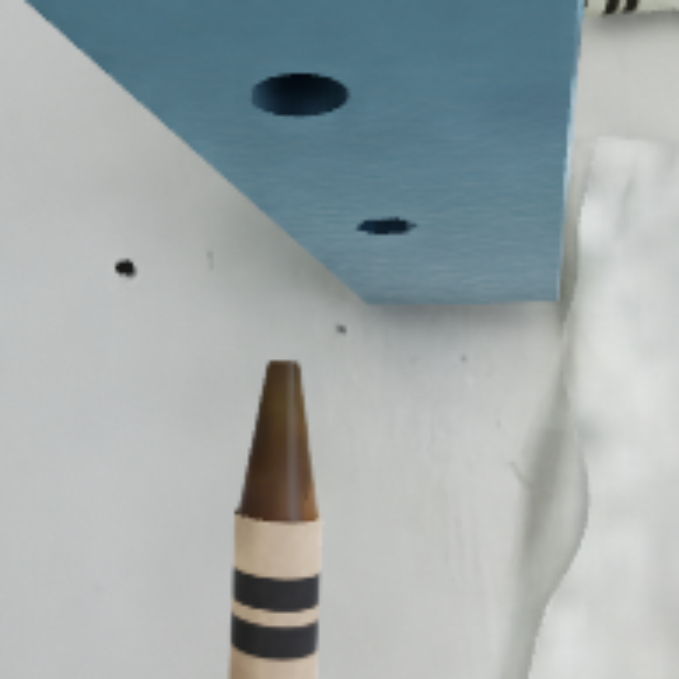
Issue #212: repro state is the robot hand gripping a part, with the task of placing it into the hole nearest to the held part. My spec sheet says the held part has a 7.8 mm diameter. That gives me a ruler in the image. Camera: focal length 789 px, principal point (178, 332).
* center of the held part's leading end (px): (283, 360)
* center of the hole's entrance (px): (298, 96)
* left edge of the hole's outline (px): (248, 96)
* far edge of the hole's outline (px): (297, 116)
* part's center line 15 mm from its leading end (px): (277, 528)
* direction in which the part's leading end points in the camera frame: [0.04, -1.00, 0.01]
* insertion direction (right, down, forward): [0.06, -0.99, 0.14]
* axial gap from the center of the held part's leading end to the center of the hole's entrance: 26.1 mm
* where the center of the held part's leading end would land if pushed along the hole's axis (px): (294, 86)
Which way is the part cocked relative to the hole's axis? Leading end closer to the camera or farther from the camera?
closer
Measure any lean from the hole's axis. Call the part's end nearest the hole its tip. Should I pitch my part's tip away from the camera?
Yes.
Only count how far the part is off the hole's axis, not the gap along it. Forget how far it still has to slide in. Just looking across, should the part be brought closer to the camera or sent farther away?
farther away
